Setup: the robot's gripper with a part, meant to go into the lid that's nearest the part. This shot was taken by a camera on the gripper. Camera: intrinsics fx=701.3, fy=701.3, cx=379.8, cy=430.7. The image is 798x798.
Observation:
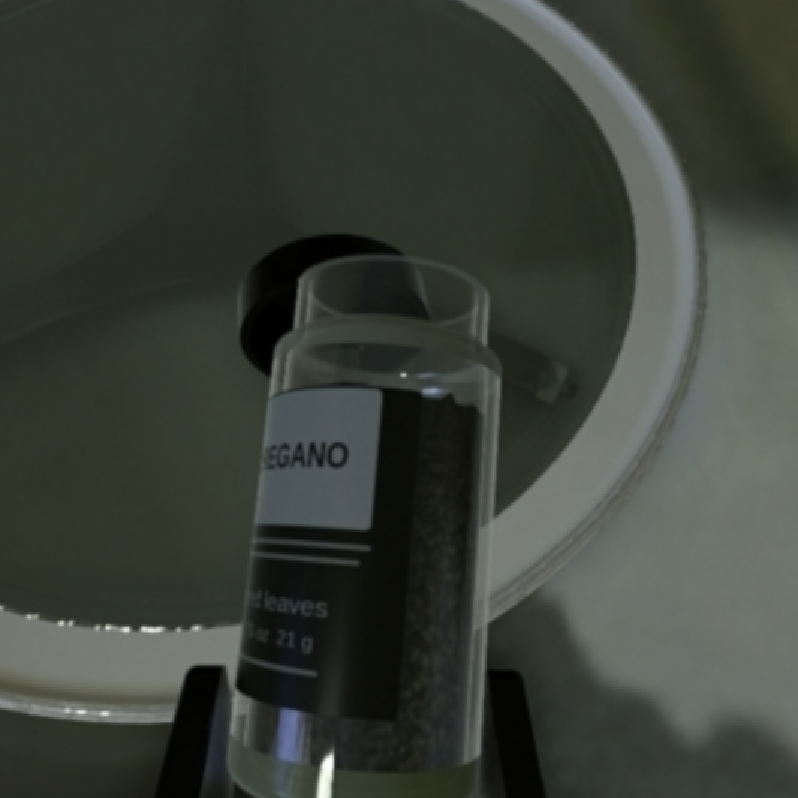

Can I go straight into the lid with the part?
No. Swing the part's back end 13.1° to the right and 17.3° toward the viewer, pivoting on its leading end. Shift the part 0.014 m to the left and 0.024 m away from the viewer. Then slide it straight in.
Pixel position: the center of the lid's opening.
(336, 337)
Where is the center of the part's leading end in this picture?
(393, 295)
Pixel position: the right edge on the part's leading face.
(487, 302)
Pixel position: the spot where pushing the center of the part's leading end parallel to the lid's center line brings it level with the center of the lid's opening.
(387, 260)
